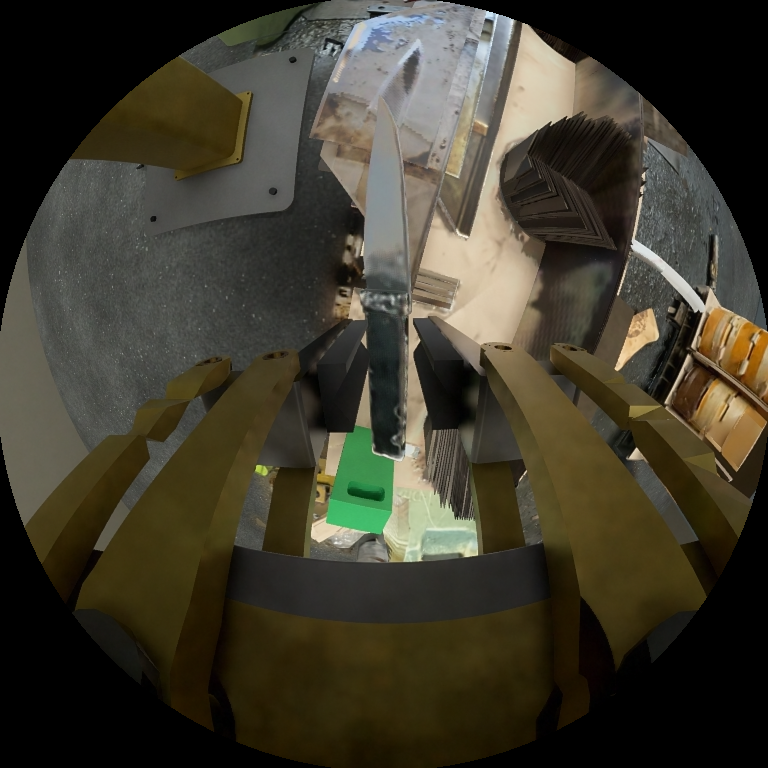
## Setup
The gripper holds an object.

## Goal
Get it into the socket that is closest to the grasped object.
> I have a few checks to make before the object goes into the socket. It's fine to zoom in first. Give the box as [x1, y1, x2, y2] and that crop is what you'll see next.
[310, 320, 530, 540]
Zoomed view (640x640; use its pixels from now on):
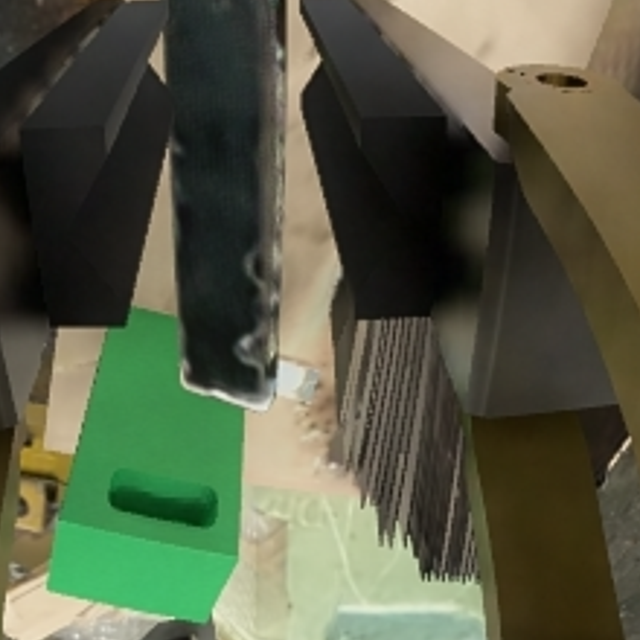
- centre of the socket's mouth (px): [163, 498]
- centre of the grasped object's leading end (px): [229, 395]
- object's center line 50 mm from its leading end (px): [225, 196]
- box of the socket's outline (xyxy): [108, 468, 217, 528]
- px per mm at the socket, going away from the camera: 3.1
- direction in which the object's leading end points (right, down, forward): [0.02, 0.88, 0.47]
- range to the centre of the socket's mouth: 19.7 cm
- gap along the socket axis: 36 mm
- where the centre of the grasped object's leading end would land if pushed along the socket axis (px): [192, 492]
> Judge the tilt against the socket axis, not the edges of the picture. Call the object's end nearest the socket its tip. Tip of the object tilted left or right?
Right
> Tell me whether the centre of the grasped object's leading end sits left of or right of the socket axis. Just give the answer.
right
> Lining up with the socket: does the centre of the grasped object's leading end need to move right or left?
left
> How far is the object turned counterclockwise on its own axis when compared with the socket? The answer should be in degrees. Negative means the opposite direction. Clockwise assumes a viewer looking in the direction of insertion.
-24
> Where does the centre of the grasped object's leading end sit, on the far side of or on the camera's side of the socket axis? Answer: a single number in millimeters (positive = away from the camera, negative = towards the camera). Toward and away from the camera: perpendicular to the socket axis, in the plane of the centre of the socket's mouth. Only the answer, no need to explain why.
5
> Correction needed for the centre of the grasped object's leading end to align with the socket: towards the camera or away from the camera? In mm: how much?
towards, 5 mm
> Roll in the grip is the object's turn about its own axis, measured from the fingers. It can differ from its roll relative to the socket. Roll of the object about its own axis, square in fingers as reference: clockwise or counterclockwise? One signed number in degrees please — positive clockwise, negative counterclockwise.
26
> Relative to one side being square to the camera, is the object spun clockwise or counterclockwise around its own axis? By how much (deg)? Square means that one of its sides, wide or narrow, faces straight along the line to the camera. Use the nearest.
clockwise, 27 deg
